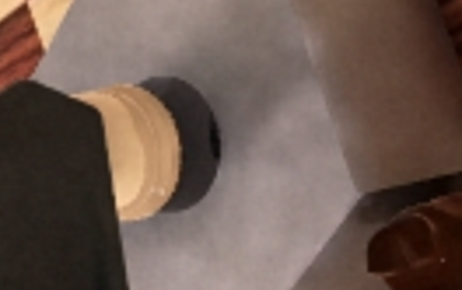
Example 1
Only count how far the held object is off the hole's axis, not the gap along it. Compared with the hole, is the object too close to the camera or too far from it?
Too far
